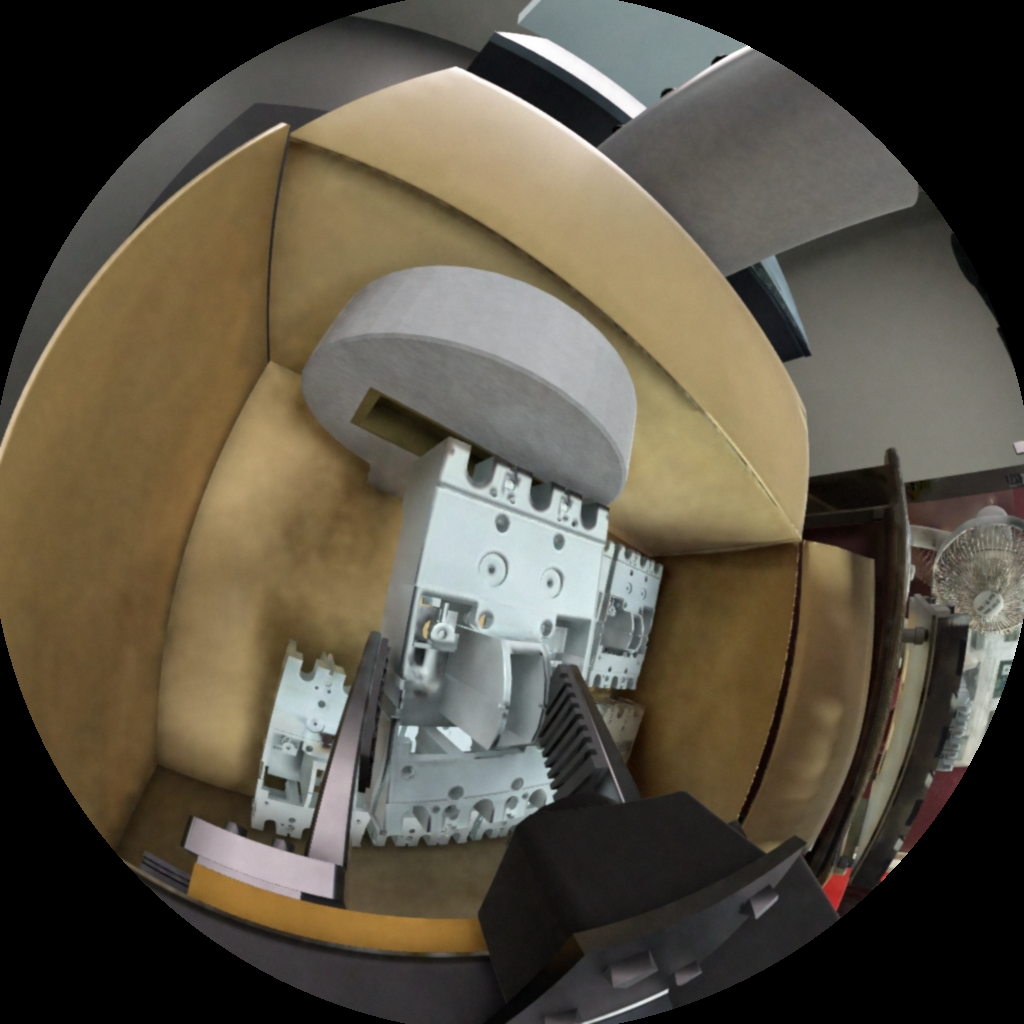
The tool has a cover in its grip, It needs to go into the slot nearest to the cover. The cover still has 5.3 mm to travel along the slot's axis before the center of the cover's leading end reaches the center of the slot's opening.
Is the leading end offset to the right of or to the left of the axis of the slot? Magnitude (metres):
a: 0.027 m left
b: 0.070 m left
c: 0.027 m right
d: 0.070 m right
c
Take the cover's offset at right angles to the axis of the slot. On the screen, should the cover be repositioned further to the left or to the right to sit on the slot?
It should be repositioned further to the left.
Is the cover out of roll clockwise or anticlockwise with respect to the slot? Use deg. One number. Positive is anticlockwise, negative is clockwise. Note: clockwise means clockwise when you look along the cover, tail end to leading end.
+0.6
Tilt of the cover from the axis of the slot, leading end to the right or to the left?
left
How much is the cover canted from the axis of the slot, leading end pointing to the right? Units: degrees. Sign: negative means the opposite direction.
-5.9
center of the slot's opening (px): (453, 455)
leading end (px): (515, 485)
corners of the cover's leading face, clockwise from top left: (413, 462), (449, 436), (609, 507), (557, 516)
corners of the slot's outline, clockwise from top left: (380, 395), (550, 488), (504, 497), (360, 425)
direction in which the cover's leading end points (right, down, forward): [0.17, -0.95, 0.26]
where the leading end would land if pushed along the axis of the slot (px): (519, 473)
